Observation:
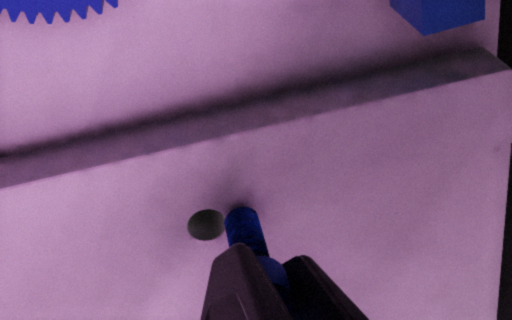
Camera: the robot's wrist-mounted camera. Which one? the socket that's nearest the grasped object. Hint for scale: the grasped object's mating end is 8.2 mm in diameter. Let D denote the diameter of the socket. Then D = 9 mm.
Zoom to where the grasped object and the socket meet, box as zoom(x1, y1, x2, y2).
zoom(130, 130, 320, 320)
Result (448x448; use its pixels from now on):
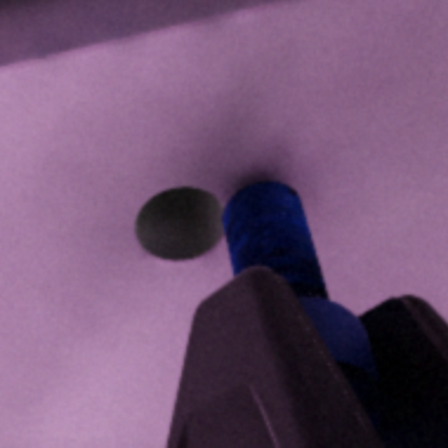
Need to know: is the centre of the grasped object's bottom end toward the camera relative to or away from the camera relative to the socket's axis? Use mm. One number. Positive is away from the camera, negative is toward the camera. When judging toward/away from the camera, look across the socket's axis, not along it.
-1
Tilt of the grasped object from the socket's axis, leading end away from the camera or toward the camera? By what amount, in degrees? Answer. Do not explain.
0.1° away
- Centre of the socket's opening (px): (181, 225)
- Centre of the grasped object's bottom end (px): (261, 211)
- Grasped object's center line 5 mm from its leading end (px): (269, 242)
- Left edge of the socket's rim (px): (137, 234)
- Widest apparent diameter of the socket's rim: 91 px
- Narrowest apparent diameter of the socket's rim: 70 px
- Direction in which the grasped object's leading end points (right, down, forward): [-0.16, -0.53, 0.83]
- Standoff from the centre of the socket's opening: 1 mm
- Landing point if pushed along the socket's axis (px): (260, 204)
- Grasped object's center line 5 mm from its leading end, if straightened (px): (269, 242)
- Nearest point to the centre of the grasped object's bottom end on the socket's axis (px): (182, 232)
